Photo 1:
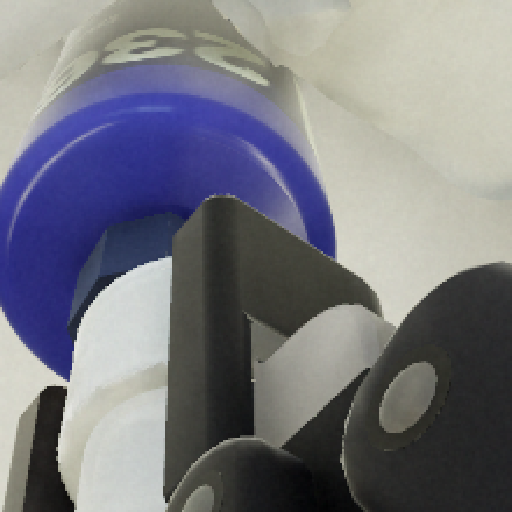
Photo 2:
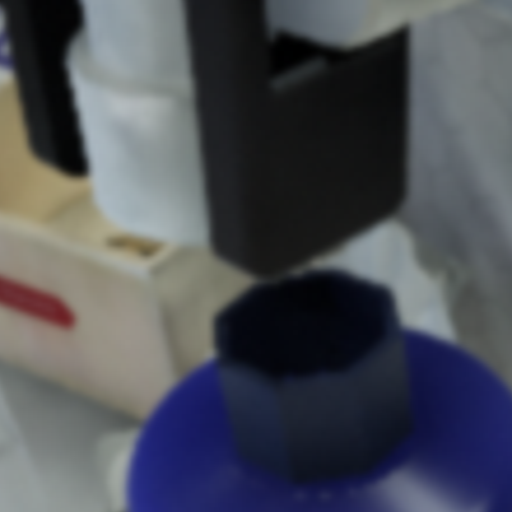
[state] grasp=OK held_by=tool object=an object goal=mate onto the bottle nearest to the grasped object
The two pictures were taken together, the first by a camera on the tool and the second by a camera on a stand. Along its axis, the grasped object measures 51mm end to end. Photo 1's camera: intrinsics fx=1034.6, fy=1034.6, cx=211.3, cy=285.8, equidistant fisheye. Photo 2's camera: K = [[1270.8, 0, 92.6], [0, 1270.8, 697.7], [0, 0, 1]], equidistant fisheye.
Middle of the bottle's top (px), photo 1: (154, 339)
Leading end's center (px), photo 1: (202, 360)
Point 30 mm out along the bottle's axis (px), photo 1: (141, 496)
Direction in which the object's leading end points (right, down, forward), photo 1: [0.02, -0.57, 0.82]
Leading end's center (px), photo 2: (221, 172)
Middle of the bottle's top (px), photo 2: (306, 324)
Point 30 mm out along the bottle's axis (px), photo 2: (260, 86)
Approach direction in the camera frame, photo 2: [0.25, 0.58, 0.78]
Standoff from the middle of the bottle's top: 16.4 mm
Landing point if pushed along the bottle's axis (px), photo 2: (248, 291)
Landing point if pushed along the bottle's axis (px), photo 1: (203, 286)
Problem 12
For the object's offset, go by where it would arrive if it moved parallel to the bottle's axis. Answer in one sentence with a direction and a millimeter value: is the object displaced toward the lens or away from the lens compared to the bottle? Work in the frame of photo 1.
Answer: It is displaced 8.1 mm toward the lens.
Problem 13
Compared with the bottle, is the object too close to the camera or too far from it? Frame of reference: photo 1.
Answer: Too close
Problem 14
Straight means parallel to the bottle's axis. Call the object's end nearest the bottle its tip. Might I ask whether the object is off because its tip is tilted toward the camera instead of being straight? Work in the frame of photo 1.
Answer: Yes
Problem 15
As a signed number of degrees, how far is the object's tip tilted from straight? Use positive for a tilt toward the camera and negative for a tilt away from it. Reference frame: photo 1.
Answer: +5°
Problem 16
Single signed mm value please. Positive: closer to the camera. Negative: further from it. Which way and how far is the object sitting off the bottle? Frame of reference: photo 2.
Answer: -8.1
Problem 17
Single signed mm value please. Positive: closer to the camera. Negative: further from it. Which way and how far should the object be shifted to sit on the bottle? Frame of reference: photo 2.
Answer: 8.1
